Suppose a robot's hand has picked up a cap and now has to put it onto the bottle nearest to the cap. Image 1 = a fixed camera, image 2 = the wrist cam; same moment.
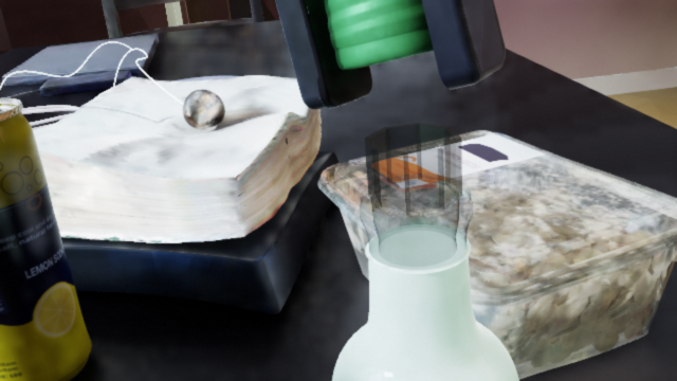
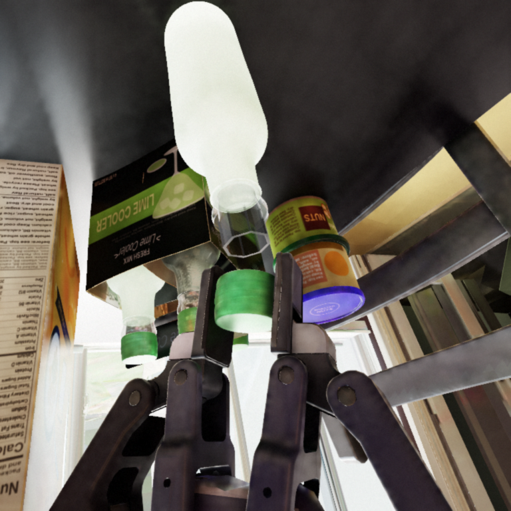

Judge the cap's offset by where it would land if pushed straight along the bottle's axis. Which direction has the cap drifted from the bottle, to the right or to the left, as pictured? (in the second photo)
It has drifted to the left.

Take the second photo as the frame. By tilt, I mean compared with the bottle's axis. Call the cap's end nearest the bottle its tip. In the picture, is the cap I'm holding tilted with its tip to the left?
No

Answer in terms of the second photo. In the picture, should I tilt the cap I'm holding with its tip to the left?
Yes

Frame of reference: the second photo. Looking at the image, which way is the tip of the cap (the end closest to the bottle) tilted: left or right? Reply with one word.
right

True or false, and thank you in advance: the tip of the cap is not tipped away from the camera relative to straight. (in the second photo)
False

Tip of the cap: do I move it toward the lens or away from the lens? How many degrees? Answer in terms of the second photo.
Toward the lens, 2°

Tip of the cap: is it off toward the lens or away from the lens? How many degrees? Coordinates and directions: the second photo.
Away from the lens, 2°
